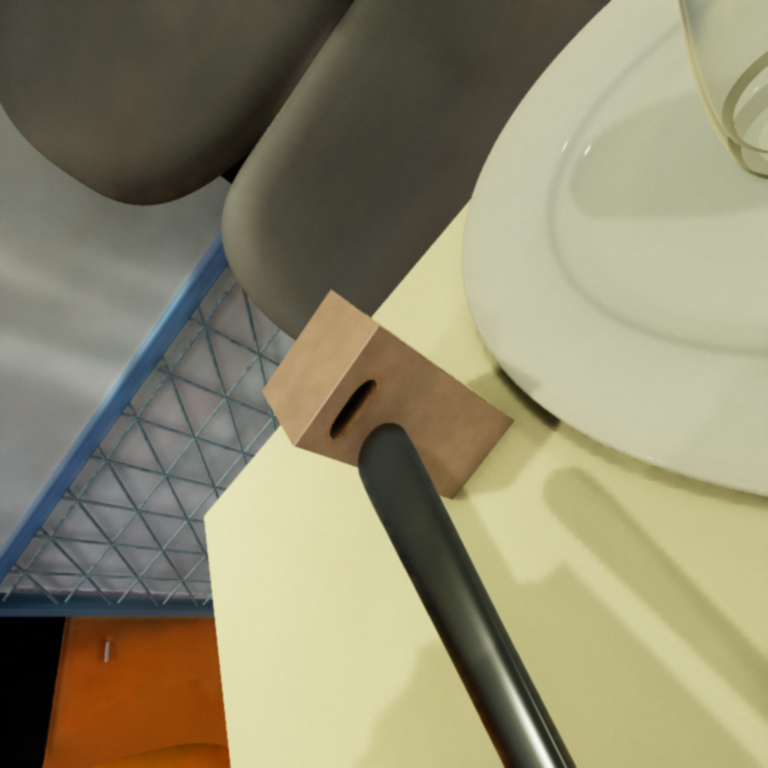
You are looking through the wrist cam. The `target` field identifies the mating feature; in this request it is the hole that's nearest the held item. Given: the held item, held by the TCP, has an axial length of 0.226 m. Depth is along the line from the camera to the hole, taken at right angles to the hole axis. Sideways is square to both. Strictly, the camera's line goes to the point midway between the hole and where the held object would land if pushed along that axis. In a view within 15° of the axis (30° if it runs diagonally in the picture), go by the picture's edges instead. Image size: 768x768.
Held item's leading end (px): [371, 432]
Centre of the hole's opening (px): [353, 409]
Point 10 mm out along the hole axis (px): [367, 425]
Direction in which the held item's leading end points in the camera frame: [-0.35, -0.53, 0.77]
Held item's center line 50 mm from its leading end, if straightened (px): [473, 553]
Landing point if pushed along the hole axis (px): [354, 413]

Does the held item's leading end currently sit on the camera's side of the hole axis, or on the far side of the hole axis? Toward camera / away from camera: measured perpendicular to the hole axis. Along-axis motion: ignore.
Far side

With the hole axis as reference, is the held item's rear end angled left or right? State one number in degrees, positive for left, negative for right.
9

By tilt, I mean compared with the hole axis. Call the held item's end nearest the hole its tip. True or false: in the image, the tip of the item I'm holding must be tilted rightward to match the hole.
False
